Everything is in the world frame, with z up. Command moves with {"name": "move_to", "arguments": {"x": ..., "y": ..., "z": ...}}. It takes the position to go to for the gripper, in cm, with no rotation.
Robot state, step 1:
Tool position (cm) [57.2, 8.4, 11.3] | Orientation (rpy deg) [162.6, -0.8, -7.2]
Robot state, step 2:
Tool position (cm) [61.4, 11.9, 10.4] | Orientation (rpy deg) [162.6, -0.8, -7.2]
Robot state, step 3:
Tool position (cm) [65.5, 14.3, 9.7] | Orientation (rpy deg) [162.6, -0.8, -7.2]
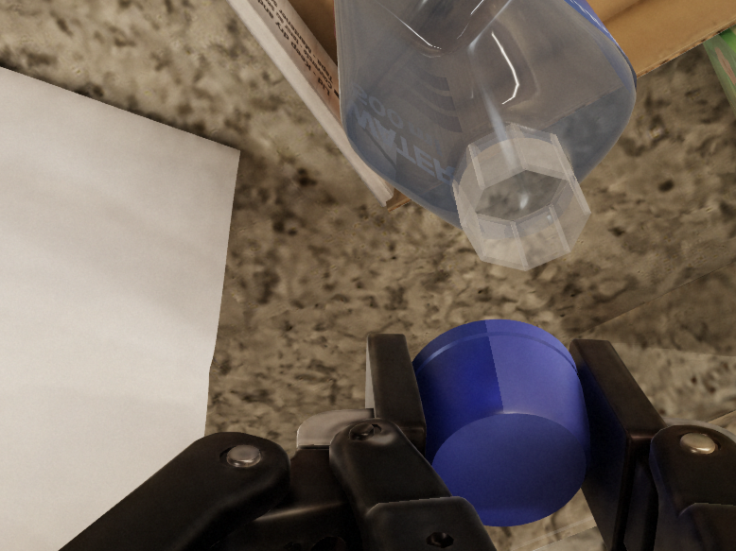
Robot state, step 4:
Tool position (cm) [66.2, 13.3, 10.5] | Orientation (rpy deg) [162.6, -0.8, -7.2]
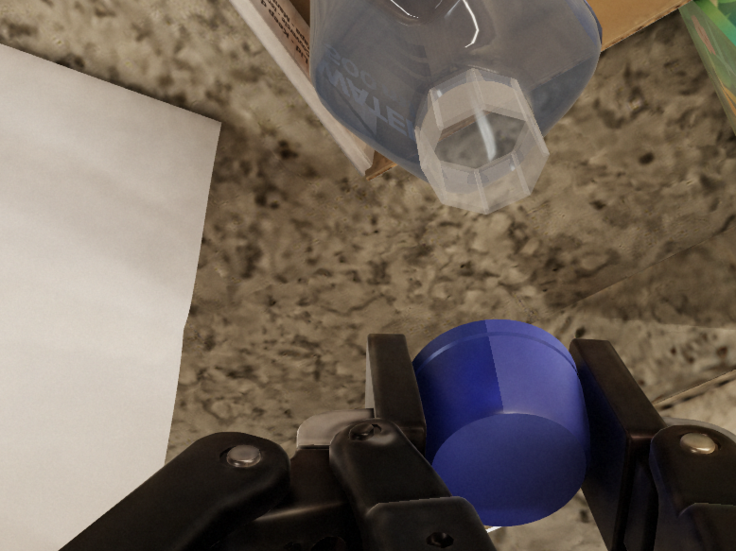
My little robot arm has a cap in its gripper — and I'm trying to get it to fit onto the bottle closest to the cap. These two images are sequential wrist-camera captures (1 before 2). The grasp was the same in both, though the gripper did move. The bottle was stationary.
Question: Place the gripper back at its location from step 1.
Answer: {"name": "move_to", "arguments": {"x": 57.2, "y": 8.4, "z": 11.3}}

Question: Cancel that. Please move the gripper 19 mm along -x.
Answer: {"name": "move_to", "arguments": {"x": 64.3, "y": 13.3, "z": 10.5}}
